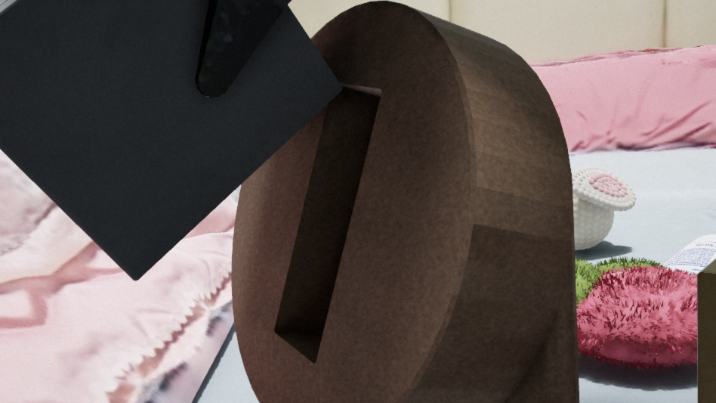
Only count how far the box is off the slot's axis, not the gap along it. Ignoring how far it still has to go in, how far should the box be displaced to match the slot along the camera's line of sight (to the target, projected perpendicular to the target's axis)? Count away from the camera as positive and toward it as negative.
-13.1 mm
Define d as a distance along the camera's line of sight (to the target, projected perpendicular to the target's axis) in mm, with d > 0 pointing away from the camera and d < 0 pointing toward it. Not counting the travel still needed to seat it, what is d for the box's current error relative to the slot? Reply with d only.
13.1
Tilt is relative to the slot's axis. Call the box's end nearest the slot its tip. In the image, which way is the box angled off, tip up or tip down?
Tip down
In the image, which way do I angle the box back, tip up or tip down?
Tip up
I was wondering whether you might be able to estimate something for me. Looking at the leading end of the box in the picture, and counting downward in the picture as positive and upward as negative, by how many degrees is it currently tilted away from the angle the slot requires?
+36.6°
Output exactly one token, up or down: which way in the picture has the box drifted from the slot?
up
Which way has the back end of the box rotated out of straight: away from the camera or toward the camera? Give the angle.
Toward the camera, 5.3°
